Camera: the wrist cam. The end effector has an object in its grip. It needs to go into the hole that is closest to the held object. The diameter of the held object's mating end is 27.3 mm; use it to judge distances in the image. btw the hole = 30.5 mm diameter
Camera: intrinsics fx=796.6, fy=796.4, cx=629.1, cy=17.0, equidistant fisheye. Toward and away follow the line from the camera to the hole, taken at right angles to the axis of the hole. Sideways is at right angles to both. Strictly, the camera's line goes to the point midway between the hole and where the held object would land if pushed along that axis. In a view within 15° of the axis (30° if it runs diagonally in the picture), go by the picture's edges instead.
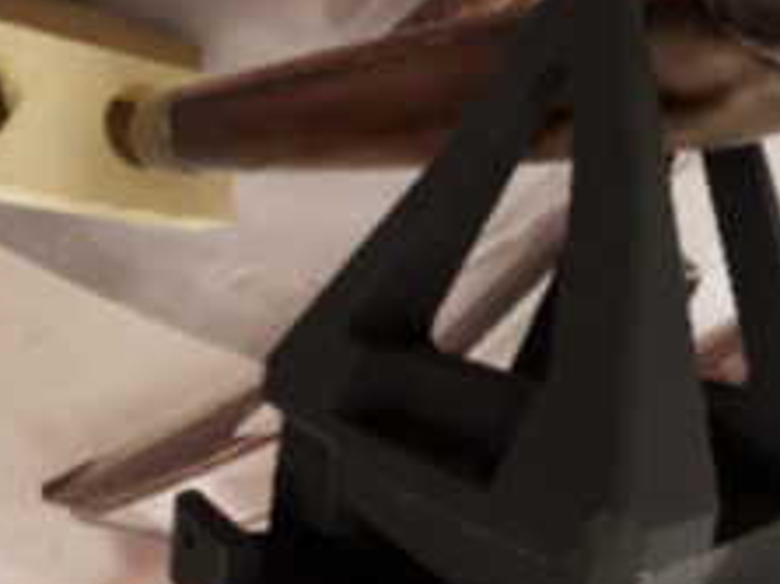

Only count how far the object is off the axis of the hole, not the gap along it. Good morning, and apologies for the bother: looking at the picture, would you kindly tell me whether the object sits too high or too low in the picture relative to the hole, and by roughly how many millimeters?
Too low, by 5.9 mm
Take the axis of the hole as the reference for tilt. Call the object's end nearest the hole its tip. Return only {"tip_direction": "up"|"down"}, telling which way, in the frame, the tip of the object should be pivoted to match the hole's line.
{"tip_direction": "down"}
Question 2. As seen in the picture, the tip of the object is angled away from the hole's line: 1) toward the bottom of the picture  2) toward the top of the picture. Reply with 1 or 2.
2
